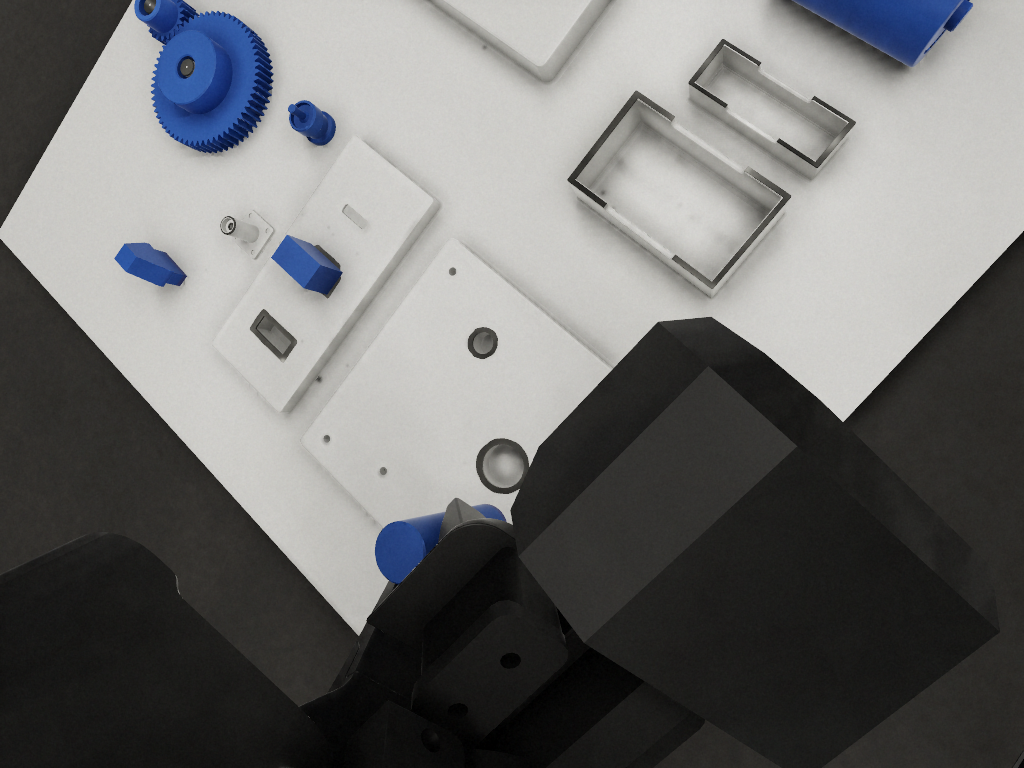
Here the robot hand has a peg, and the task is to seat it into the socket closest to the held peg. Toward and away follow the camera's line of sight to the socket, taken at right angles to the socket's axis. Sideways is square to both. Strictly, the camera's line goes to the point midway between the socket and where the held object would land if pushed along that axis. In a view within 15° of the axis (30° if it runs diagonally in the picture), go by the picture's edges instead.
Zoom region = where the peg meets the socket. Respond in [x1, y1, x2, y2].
[360, 400, 570, 610]
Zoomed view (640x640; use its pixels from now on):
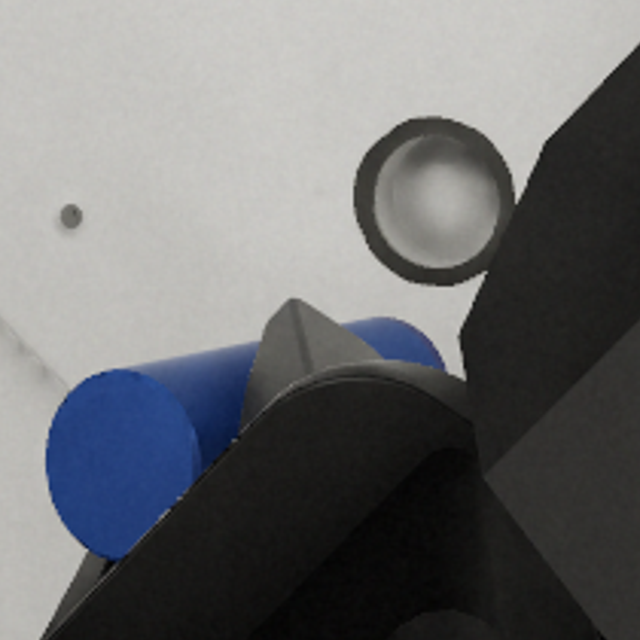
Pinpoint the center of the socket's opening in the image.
(435, 201)
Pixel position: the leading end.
(386, 391)
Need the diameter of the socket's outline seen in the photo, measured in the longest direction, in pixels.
134
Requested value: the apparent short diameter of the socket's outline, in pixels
124
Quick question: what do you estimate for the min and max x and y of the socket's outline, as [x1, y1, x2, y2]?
[373, 135, 499, 268]
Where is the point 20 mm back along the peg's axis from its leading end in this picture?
(292, 417)
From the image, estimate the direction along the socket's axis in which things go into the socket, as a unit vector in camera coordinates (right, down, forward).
[0.30, 0.02, 0.95]
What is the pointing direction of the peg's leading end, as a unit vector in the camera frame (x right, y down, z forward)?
[0.43, 0.08, 0.90]
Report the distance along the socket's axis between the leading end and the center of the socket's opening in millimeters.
36.3 mm
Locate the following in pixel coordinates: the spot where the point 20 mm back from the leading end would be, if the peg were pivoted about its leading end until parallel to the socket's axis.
(317, 432)
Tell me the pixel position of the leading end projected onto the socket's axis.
(331, 237)
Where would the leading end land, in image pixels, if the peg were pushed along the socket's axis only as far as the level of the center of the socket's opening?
(483, 332)
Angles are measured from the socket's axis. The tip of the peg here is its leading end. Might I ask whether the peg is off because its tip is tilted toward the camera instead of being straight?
Yes
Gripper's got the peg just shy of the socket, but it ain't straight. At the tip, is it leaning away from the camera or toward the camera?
Toward
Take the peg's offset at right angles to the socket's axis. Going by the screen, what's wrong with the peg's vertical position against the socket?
It's low
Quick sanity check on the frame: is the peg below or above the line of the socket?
Below
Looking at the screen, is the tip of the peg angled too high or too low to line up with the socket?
Too low
